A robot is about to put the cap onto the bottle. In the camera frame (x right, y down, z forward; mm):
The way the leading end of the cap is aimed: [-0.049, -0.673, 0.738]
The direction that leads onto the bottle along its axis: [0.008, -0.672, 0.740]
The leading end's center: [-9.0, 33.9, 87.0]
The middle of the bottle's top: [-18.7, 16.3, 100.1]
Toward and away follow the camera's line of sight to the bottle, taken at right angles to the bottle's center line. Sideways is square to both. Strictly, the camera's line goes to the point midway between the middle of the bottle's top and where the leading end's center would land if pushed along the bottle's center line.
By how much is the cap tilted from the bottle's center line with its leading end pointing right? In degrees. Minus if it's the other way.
-3
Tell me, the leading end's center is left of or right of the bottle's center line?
right
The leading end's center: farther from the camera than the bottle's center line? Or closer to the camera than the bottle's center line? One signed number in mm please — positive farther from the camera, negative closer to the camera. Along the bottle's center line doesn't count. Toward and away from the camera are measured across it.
2.4
